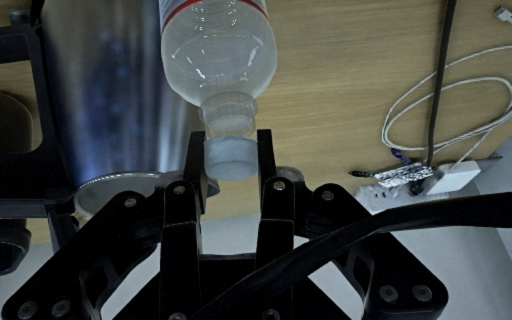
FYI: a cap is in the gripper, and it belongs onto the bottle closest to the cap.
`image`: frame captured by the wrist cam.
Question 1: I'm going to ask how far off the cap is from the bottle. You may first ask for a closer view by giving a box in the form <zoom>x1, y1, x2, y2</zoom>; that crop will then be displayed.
<zoom>180, 100, 280, 200</zoom>
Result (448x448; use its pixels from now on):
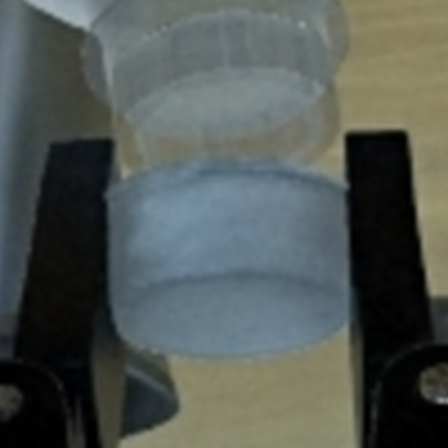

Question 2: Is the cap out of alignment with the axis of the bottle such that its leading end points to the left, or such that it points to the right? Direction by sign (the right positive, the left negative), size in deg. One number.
6

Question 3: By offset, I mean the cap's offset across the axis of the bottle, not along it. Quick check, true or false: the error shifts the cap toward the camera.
True

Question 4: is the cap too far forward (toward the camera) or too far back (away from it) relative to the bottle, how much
too far forward, 2.5 mm

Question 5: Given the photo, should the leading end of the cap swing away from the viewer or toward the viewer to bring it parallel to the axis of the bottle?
away

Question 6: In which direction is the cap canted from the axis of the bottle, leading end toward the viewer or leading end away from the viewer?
toward

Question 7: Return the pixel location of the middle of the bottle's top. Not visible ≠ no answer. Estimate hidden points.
(230, 135)

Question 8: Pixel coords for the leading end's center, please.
(229, 214)

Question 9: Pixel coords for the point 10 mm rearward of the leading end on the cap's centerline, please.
(231, 301)

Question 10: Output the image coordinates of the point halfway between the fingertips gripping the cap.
(232, 203)

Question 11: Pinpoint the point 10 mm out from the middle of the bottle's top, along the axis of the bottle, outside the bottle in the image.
(242, 212)

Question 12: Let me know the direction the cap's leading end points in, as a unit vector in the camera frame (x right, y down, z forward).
[-0.05, -0.92, 0.38]

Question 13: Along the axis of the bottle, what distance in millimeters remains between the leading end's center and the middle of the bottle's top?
11.4 mm

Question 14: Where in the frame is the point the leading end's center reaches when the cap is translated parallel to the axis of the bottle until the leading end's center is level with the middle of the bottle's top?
(215, 125)
